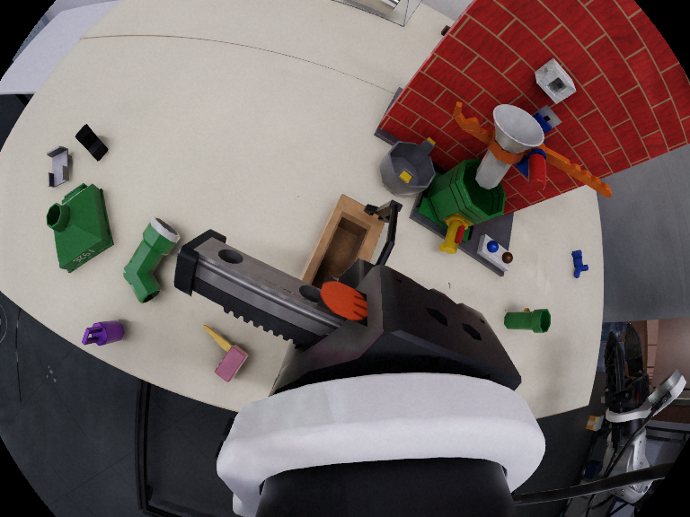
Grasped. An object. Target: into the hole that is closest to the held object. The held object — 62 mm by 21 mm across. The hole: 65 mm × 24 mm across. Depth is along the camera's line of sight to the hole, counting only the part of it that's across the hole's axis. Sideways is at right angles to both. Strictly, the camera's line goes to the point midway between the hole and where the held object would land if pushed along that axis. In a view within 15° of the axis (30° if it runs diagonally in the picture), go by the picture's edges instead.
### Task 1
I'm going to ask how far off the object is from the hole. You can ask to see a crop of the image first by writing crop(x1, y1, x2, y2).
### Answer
crop(250, 130, 440, 320)
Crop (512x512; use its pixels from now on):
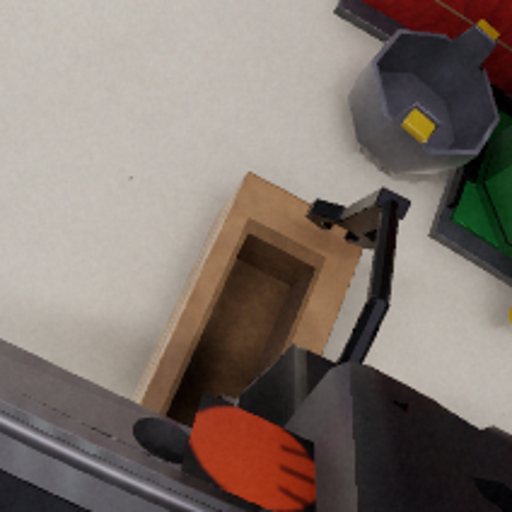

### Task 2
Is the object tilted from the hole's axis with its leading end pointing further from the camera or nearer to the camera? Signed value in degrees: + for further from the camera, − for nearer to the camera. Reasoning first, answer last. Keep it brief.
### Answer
Leading end at [293, 320]
50 mm back along its center line: [328, 327]
If it were straight, that would be at [370, 278]
The difference has a component of 55.9 px nearer to the camera
At about 4.16 px/mm, that's 55.9 / 4.16 = 13.4 mm
Its tail end leans asin(13.4 / 50) = 16° that way, so its leading end points further from the camera
Answer: +16

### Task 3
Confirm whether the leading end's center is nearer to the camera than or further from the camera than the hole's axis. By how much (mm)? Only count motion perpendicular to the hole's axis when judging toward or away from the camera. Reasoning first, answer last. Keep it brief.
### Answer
Leading end at [293, 320], hole at [241, 344]
Gap along the axis ≈ 14.1 mm
Pushed straight in, it lands at [277, 329]
Its miss has a component of 39.1 px further from the camera
Scale that way ≈ 3.2 px/mm
Offset = 39.1 / 3.2 = 12.2 mm
Answer: further, 12.2 mm

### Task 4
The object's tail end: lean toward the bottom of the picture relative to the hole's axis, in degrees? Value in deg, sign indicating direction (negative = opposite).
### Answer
+5

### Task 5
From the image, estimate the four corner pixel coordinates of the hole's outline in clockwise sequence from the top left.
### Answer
[248, 232], [316, 268], [235, 463], [159, 429]

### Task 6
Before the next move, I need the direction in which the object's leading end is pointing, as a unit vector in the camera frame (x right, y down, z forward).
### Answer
[-0.10, -0.06, 0.99]

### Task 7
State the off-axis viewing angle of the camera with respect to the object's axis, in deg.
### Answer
9°
